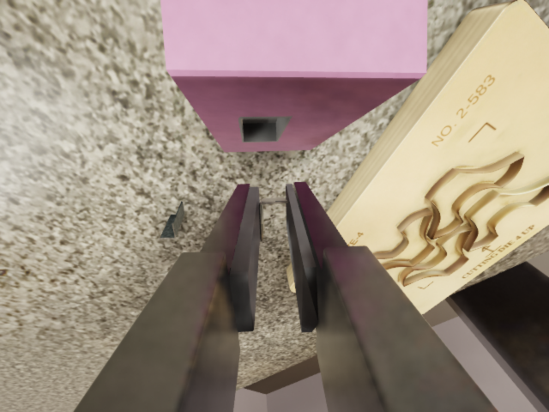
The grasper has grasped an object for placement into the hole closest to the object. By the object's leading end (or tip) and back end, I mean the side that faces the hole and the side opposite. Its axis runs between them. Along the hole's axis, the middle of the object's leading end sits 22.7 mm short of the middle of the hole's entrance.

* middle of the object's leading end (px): (273, 199)
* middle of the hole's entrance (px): (262, 132)
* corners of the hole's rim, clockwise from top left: (240, 118), (289, 117), (276, 141), (243, 141)
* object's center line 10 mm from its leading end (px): (274, 227)
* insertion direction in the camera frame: [-0.04, -1.00, -0.08]
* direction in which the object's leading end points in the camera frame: [-0.04, -1.00, -0.08]
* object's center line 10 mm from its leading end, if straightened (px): (274, 227)
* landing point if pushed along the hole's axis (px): (270, 133)

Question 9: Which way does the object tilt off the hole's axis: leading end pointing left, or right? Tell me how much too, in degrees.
0°

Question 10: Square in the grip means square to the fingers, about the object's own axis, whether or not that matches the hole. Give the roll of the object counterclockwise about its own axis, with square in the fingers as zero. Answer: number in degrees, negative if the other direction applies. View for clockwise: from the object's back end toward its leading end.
-1

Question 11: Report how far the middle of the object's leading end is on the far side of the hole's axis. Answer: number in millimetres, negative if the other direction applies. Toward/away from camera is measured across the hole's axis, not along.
2.9

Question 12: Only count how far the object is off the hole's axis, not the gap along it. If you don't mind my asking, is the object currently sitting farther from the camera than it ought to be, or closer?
farther

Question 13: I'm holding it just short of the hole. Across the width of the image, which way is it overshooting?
To the right.

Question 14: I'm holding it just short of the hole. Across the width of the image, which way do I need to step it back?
To the left.

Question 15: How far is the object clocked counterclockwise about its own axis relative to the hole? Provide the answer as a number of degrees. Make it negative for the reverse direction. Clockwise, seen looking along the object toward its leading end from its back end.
4

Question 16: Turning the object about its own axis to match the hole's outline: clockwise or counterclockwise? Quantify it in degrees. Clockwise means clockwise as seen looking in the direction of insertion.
4° clockwise
